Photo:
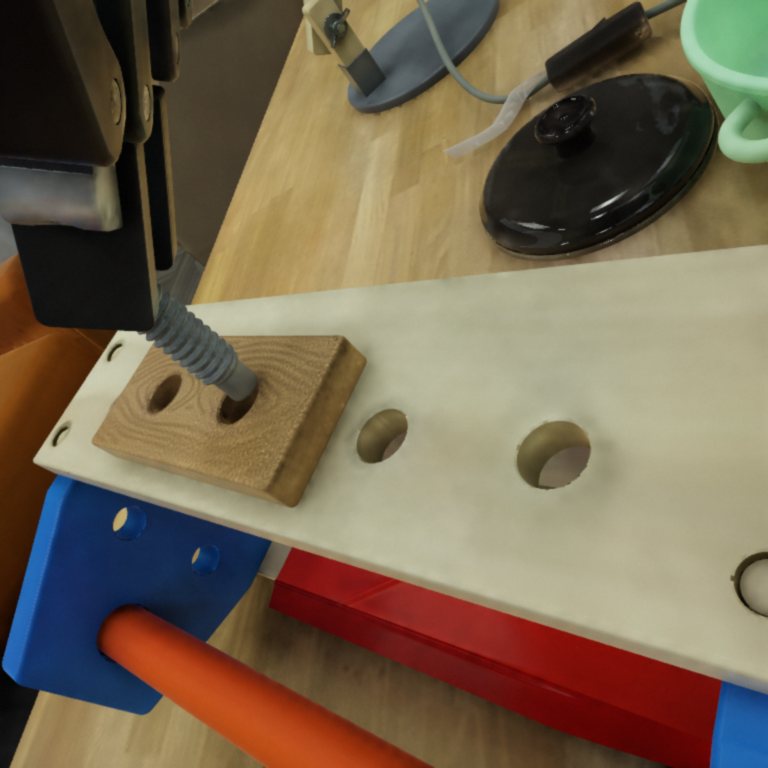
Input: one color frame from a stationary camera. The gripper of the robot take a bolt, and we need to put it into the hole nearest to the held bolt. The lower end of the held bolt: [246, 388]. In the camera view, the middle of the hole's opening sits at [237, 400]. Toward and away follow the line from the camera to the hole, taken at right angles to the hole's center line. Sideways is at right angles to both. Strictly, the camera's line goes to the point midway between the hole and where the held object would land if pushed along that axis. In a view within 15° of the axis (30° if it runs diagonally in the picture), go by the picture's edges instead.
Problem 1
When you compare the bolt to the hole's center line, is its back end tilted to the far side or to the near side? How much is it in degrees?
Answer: 3.6° to the far side

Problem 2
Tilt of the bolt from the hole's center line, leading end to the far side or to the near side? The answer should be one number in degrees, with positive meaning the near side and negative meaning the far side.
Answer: 3.6

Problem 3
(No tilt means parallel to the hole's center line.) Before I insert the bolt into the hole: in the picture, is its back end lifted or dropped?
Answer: Lifted

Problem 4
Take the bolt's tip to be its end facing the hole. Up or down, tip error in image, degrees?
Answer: Down 1.5°
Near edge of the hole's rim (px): [248, 409]
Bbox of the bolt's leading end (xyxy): [234, 374, 259, 402]
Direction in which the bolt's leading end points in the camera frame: [0.58, 0.57, 0.58]
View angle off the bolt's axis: 63.1°
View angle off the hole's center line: 59.4°
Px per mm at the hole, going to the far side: 2.1
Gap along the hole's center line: 0.7 mm
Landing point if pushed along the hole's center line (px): [248, 389]
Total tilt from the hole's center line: 3.9°
